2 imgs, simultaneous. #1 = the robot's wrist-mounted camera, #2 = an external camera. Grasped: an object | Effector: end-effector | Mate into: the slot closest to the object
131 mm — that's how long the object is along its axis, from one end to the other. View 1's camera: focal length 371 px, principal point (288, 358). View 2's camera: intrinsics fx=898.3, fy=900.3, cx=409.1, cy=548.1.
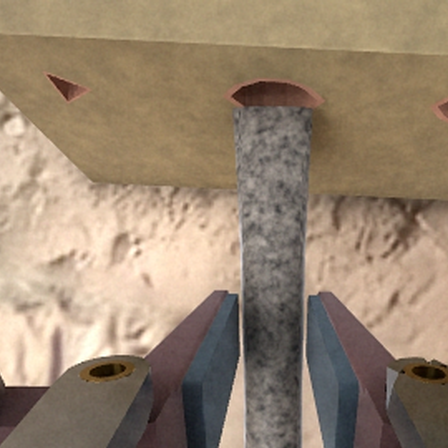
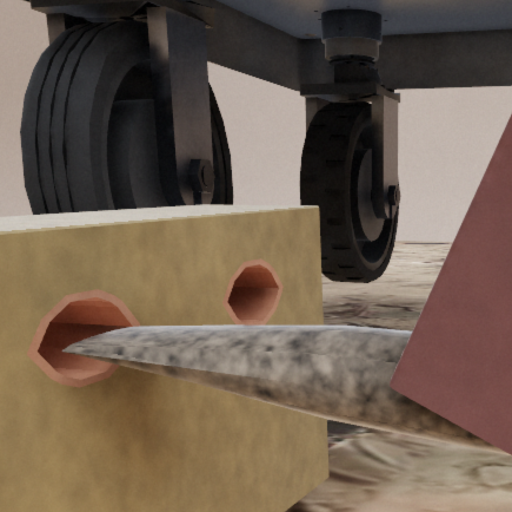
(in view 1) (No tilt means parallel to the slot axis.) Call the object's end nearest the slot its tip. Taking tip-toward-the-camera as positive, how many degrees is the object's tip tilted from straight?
5 degrees

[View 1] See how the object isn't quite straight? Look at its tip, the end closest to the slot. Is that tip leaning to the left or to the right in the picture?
Left

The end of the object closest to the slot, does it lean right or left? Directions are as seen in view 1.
It leans left.
